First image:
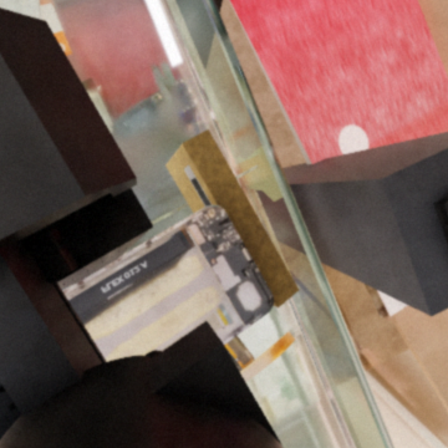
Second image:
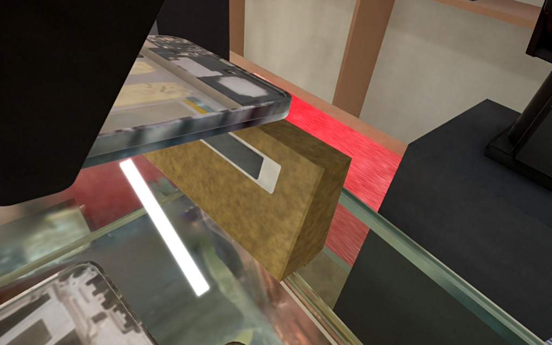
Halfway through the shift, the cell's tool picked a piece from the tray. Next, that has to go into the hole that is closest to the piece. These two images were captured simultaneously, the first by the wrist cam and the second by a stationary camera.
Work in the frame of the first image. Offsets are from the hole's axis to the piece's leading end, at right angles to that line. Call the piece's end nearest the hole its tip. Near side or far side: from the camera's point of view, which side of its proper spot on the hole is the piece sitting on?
Near side
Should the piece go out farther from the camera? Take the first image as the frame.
Yes
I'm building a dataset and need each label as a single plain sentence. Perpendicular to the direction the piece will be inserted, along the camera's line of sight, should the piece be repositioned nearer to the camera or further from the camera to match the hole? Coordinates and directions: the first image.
It should be repositioned further from the camera.
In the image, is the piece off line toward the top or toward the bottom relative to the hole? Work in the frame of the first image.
Toward the bottom
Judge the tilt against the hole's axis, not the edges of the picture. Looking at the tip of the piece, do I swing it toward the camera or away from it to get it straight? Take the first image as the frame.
Away
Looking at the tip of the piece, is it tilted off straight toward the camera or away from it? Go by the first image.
Toward
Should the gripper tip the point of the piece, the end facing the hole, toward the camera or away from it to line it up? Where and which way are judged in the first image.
Away from it
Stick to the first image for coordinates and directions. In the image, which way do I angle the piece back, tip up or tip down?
Tip up
